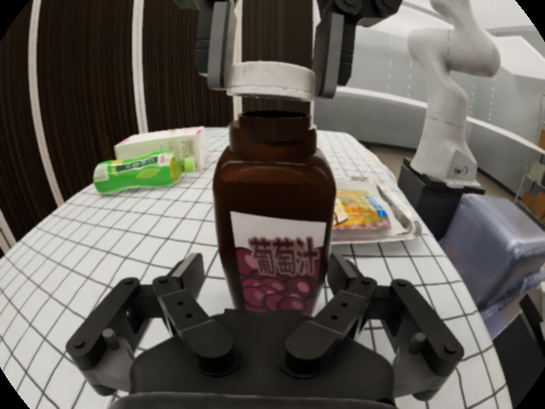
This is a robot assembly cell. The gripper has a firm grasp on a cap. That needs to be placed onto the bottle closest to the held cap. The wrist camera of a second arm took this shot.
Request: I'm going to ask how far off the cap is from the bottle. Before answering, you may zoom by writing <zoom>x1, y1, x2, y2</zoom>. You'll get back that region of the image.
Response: <zoom>210, 30, 350, 170</zoom>
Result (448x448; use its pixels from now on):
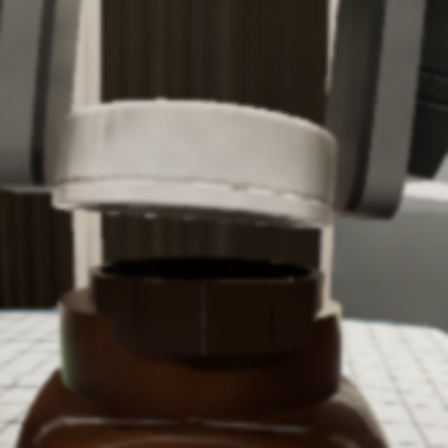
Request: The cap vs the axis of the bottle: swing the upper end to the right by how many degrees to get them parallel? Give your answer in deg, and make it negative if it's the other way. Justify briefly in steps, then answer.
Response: Lower end at (192, 213)
10 mm back along its center line: (197, 145)
If it were straight, that would be at (192, 144)
The difference has a component of 5.0 px to the right
At about 7.31 px/mm, that's 5.0 / 7.31 = 0.7 mm
Its upper end leans asin(0.7 / 10) = 4° that way, so its lower end points to the left
Final answer: -4
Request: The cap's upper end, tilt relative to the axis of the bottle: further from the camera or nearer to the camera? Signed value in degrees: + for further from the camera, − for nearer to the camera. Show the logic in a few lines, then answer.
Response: If it were straight, the cap would be seen about 88° from end-on
It's seen about 93° from end-on
Its upper end leans 93 - 88 = 5° further from the camera, so its lower end points nearer to the camera
Final answer: 5
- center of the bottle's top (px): (206, 267)
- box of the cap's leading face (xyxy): [52, 202, 332, 228]
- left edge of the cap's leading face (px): (54, 207)
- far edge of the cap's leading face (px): (192, 219)
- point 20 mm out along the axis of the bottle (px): (208, 128)
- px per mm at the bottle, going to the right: 7.2
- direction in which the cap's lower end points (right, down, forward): [-0.08, 0.90, 0.43]
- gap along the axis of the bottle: 7.7 mm
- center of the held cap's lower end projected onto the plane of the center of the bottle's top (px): (191, 266)
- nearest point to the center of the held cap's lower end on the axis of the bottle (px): (206, 214)
